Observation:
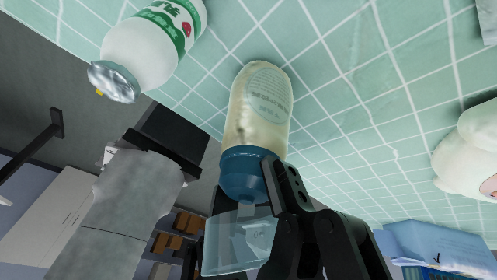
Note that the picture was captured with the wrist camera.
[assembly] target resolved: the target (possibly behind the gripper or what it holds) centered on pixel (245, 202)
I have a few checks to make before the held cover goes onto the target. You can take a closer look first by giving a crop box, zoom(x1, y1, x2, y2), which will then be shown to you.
zoom(210, 180, 310, 280)
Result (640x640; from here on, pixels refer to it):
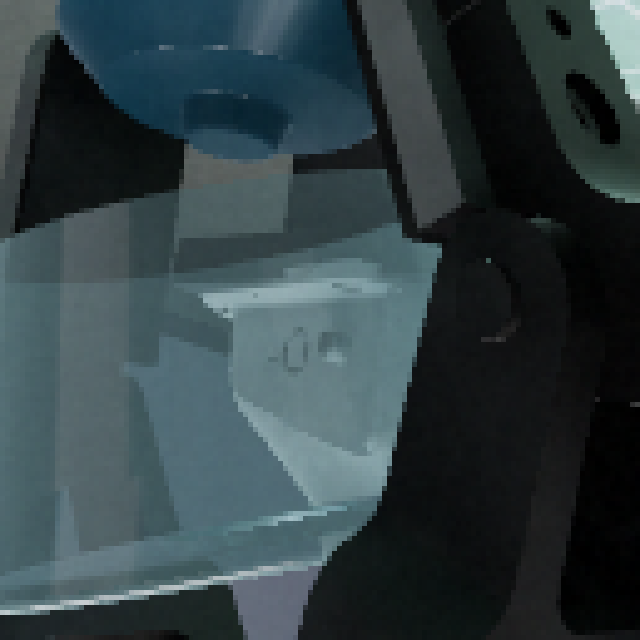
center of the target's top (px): [228, 146]
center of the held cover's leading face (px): [218, 231]
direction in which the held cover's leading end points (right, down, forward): [-0.16, -0.84, 0.52]
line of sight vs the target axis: 72°
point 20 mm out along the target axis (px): [193, 356]
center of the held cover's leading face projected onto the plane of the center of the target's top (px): [232, 146]
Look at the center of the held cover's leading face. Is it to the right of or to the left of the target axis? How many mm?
0.4 mm right
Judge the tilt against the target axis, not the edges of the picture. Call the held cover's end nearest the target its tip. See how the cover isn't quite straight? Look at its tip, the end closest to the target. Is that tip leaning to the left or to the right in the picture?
Left
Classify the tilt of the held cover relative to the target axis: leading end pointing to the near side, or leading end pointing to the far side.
near side
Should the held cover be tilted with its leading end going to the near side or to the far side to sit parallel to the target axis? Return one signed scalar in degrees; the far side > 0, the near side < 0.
5
